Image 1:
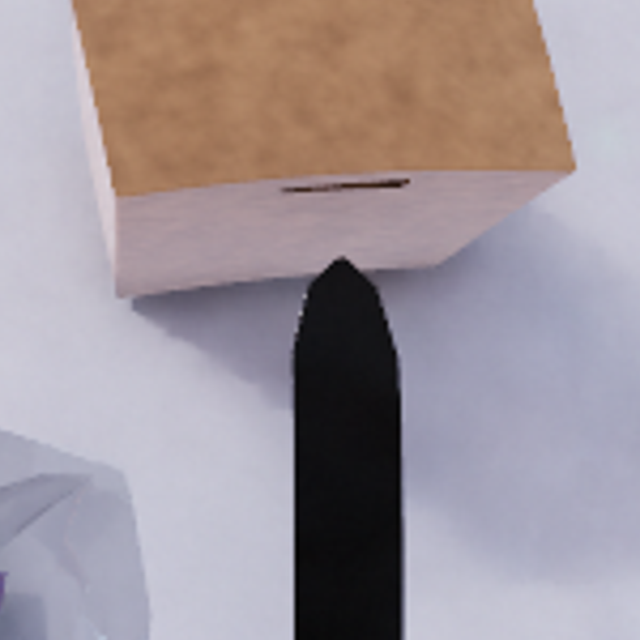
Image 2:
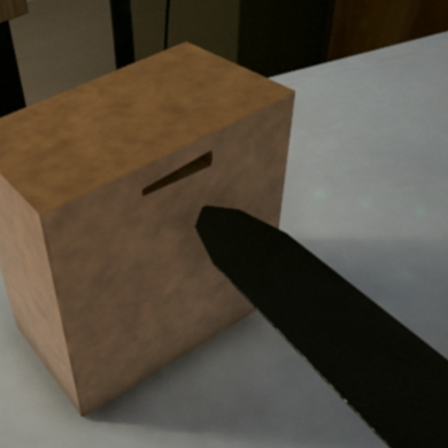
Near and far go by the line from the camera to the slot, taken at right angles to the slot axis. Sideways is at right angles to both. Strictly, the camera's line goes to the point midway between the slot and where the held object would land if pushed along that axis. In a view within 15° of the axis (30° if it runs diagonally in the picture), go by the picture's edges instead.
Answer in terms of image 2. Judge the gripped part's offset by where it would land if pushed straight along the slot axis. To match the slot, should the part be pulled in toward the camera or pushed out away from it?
Pushed out
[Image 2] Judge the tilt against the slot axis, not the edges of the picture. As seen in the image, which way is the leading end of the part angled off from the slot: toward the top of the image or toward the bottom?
top
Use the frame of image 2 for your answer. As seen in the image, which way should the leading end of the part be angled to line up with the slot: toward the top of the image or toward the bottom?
bottom
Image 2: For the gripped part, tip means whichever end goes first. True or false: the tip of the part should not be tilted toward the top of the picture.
True
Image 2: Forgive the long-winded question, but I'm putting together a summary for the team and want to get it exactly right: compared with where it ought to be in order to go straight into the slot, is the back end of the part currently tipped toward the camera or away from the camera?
Toward
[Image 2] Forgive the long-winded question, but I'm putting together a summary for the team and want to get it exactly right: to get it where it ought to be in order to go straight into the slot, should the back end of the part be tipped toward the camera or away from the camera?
Away
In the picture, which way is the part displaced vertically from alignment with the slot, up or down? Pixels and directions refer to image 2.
Down
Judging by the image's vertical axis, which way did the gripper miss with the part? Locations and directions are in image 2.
Down
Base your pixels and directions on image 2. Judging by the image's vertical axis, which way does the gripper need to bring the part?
Up
